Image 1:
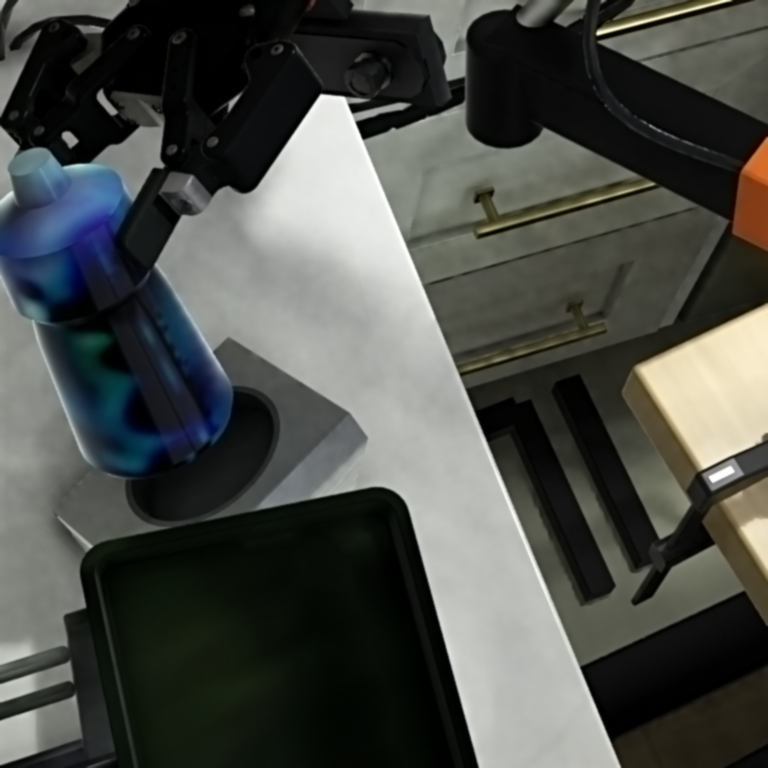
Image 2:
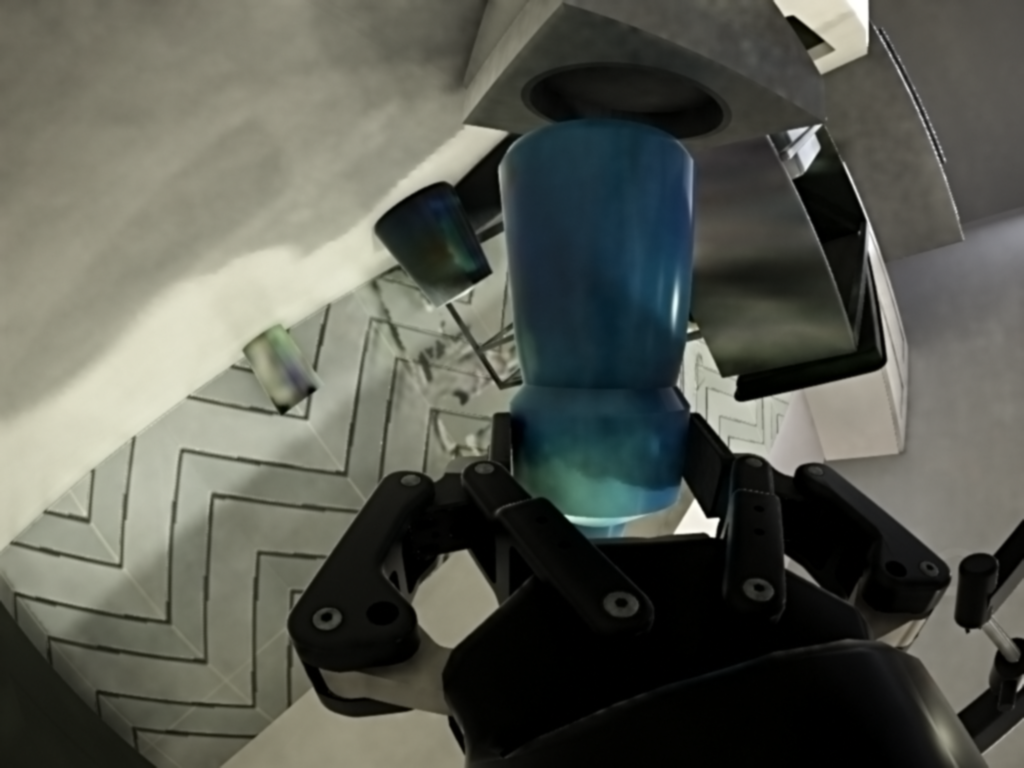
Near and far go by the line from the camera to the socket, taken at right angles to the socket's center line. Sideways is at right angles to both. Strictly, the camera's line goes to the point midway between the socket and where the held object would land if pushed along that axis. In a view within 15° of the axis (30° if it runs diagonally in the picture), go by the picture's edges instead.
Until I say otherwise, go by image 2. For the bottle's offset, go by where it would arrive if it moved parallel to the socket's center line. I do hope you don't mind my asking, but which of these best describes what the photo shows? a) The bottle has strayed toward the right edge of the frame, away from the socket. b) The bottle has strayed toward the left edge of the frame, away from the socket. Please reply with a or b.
b
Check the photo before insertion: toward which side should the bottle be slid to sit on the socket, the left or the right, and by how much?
The right, 9.4 mm
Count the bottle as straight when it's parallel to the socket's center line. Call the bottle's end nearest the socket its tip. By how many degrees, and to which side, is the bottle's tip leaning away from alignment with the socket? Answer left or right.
7 degrees, left
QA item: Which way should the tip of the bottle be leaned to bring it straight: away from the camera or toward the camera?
The tip should be leaned 8° toward the camera.
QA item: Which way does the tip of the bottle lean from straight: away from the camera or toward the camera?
The tip leans 8° away from the camera.
